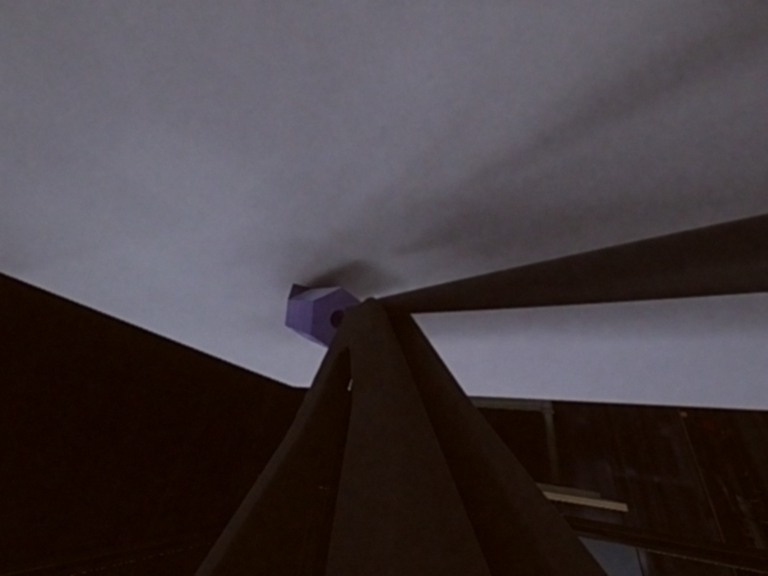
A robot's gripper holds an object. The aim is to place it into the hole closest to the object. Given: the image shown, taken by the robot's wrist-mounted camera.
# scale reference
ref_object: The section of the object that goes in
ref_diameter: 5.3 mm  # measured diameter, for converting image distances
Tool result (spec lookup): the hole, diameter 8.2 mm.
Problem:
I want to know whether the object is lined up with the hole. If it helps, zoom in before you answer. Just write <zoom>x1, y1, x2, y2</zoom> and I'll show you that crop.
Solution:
<zoom>270, 260, 370, 360</zoom>
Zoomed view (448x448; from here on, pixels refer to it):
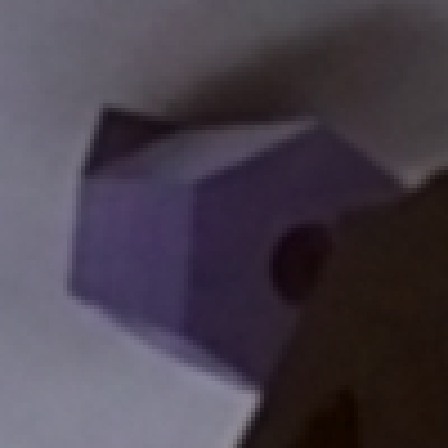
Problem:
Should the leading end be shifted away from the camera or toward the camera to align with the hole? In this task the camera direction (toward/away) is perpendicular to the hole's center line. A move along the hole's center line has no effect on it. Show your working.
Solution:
Leading end at (347, 229), hole at (311, 266)
Gap along the axis ≈ 16.9 mm
Pushed straight in, it lands at (274, 221)
Its miss has a component of 44.6 px toward the camera
Scale that way ≈ 10.38 px/mm
Offset = 44.6 / 10.38 = 4.3 mm
Final answer: away
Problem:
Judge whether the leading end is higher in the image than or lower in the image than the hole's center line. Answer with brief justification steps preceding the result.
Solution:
Leading end at (347, 229), hole at (311, 266)
Gap along the axis ≈ 16.9 mm
Pushed straight in, it lands at (274, 221)
Its miss has a component of 39.3 px up in the image
Scale that way ≈ 11.07 px/mm
Offset = 39.3 / 11.07 = 3.6 mm
Final answer: higher
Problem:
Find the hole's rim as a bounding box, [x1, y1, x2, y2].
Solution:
[268, 221, 353, 311]
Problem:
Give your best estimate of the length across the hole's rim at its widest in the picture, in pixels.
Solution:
91 px
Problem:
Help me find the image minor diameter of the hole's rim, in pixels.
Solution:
84 px
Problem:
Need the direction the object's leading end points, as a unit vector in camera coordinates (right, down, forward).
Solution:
[-0.50, 0.12, 0.86]
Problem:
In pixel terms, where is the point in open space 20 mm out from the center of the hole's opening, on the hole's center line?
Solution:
(406, 283)
